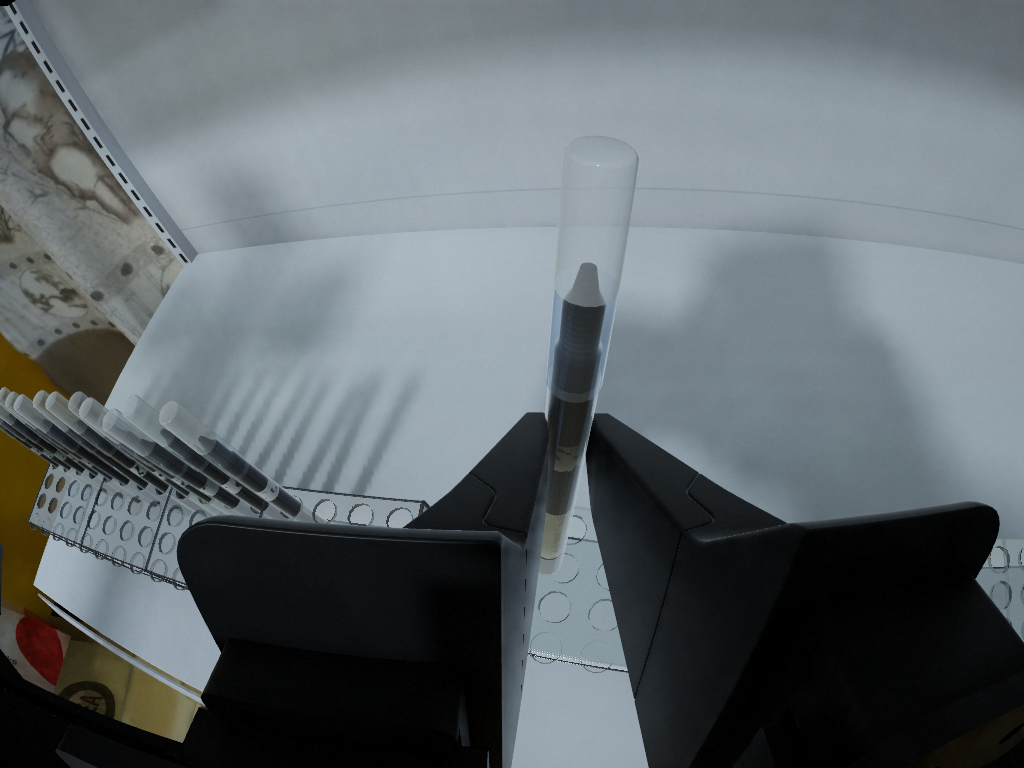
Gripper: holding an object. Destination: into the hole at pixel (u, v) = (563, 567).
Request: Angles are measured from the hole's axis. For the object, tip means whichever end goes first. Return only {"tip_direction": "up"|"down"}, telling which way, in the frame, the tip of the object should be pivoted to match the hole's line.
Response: {"tip_direction": "up"}
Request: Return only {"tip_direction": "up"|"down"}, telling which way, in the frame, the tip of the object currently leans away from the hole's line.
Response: {"tip_direction": "down"}
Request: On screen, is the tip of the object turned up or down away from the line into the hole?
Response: down
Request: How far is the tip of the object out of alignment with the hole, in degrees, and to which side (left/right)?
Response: 12 degrees, left
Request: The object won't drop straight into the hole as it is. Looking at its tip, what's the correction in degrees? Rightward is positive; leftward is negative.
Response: +12°
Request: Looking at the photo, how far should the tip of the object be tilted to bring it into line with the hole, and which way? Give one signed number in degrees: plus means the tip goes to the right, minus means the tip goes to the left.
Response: 12°
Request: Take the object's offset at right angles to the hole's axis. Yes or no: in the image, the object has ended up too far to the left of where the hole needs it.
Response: Yes
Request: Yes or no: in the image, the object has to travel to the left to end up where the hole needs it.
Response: No
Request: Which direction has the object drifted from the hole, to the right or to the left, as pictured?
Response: It has drifted to the left.
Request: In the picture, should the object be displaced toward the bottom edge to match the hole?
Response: No
